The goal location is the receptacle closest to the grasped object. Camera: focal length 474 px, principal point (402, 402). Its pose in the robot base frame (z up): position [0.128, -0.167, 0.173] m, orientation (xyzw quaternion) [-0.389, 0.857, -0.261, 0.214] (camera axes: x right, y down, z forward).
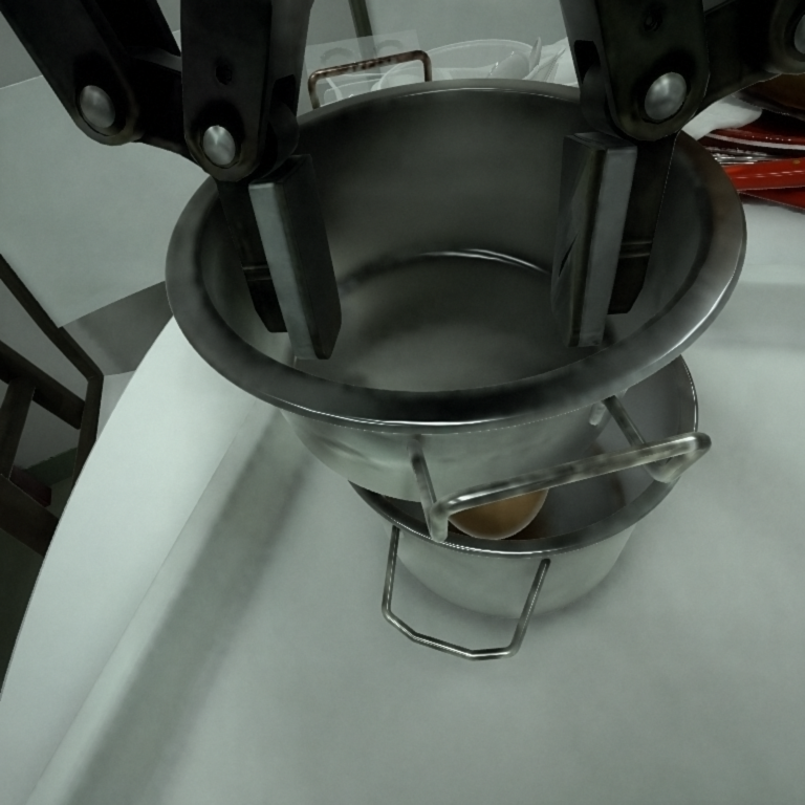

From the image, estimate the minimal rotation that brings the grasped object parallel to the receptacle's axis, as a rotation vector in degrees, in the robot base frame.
[-1, 4, 0]
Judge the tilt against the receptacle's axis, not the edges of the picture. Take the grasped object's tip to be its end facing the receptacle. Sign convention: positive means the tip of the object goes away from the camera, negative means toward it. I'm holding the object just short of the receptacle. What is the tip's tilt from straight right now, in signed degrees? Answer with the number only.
3
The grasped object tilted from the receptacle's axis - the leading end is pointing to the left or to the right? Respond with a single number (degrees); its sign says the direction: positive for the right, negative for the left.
-3
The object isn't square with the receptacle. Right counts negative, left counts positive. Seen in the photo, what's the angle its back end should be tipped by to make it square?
3°
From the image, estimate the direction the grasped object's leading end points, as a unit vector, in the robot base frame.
[0.08, 0.01, -1.00]
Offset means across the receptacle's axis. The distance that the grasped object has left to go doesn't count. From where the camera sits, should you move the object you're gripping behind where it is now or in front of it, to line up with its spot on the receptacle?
In front
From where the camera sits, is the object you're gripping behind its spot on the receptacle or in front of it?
Behind
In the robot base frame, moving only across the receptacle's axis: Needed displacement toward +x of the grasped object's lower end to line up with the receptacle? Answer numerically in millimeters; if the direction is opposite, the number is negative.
-9.9
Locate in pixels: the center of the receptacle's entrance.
(498, 381)
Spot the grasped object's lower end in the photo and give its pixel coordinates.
(444, 355)
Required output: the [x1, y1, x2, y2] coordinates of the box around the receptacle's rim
[338, 276, 681, 538]
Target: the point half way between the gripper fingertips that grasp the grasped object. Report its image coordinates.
(442, 346)
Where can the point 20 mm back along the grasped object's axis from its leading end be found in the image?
(441, 297)
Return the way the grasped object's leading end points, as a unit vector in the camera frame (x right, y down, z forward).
[0.11, 0.58, 0.81]
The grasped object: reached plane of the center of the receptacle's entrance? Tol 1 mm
No
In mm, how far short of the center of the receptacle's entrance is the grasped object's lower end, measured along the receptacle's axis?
10.1 mm
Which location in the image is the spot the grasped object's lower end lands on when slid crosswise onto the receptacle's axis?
(497, 355)
